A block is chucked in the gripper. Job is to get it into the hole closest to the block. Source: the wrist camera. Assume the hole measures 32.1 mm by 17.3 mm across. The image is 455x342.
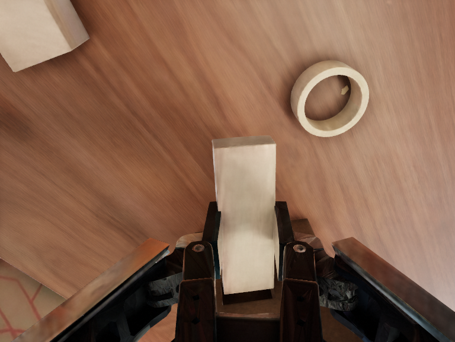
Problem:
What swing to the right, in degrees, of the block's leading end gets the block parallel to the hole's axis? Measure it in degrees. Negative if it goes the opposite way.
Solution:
1
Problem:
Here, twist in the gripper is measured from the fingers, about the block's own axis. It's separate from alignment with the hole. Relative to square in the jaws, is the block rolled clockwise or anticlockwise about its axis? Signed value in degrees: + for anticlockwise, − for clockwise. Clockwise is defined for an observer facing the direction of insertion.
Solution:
10
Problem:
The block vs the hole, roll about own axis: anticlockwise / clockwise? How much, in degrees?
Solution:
anticlockwise, 2 degrees
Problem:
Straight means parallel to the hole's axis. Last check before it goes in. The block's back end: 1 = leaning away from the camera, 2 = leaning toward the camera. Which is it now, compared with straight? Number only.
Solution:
1
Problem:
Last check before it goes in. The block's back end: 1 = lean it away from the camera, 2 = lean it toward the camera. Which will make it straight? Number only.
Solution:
2
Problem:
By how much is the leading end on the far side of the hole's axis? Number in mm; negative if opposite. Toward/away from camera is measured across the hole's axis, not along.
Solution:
-0.2
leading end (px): (247, 282)
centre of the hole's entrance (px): (247, 289)
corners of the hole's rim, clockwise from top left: (220, 280), (269, 274), (276, 298), (222, 305)
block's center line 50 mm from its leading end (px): (244, 211)
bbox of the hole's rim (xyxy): [220, 274, 276, 305]
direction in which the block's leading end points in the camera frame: [0.06, 0.91, 0.42]
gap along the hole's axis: 6.2 mm
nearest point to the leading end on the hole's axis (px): (246, 282)
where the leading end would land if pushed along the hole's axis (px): (247, 289)
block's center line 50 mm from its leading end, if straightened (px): (242, 220)
